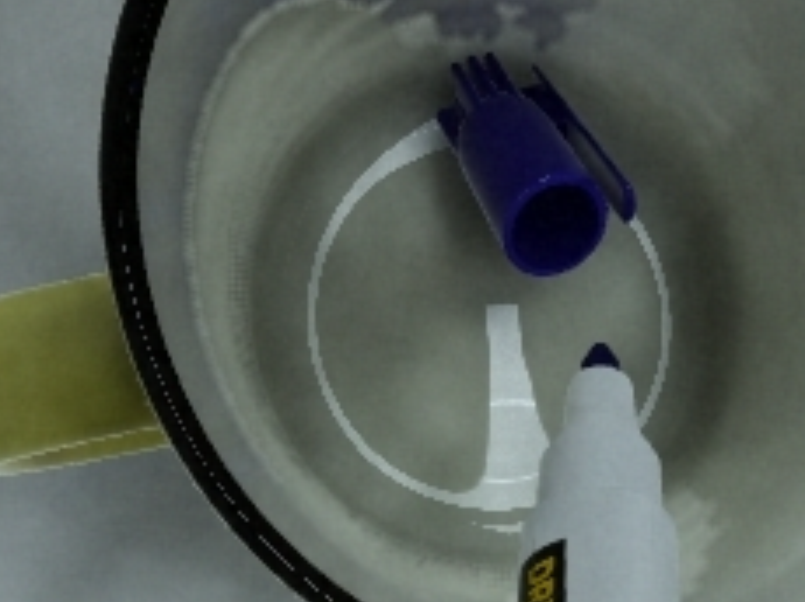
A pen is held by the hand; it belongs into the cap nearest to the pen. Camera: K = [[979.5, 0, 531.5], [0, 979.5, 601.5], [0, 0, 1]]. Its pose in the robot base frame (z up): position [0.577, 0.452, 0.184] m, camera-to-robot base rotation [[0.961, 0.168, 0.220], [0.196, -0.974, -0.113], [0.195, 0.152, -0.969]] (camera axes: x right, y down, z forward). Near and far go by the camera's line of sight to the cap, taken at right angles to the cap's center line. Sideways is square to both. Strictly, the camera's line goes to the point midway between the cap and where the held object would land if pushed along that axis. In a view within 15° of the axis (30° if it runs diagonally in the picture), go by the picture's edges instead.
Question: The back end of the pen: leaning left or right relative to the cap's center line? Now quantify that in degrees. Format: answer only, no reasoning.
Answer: left, 19°
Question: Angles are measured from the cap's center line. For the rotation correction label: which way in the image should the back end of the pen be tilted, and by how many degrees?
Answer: Right, 19°
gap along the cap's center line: 35 mm
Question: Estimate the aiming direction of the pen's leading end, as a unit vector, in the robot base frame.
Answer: [0.04, 0.73, -0.68]
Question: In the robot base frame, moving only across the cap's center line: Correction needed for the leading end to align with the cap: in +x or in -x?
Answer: +x
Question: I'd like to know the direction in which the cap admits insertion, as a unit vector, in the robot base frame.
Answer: [-0.31, 0.61, -0.73]
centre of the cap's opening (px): x=556, y=228
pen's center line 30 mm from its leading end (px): x=598, y=551
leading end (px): x=600, y=346
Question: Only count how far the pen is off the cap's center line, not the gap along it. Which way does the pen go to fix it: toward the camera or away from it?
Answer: Away from the camera, 10 mm.
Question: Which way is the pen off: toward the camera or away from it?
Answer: Toward the camera, 10 mm.
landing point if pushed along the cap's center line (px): x=507, y=188
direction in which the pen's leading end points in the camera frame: [0.05, -0.81, 0.59]
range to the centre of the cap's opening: 14.8 cm
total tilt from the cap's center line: 21°
